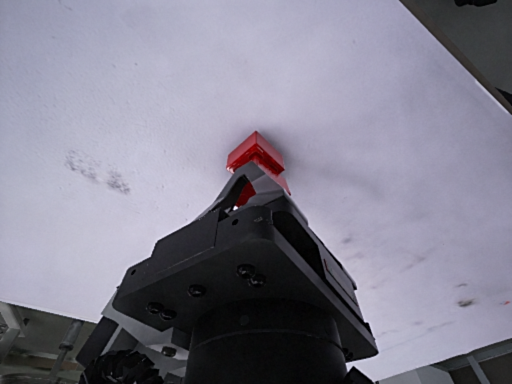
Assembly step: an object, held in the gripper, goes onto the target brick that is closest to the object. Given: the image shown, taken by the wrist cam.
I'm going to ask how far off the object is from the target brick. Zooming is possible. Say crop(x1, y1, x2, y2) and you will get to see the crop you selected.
crop(220, 130, 320, 230)
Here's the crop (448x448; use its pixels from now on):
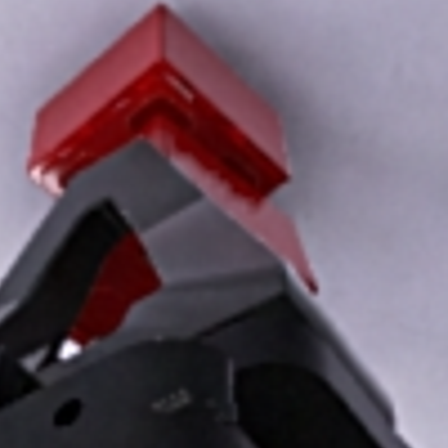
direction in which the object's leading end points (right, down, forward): [-0.10, -0.58, 0.81]
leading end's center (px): (162, 233)
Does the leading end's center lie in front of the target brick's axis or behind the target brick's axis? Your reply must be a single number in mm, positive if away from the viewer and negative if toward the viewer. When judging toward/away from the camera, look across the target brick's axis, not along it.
7
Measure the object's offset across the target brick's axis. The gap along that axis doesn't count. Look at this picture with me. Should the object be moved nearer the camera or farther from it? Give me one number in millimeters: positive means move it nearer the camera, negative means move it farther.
+7 mm
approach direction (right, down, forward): [0.00, -0.63, 0.78]
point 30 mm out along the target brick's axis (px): (159, 302)
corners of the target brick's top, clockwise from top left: (34, 180), (161, 71), (283, 184), (156, 279)
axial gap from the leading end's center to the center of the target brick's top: 5 mm
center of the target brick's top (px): (158, 182)
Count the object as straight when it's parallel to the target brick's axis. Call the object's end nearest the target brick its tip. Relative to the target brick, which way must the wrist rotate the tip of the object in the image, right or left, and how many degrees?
Right, 5.5 degrees
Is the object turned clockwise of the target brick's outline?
No.
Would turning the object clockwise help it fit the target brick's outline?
Yes.
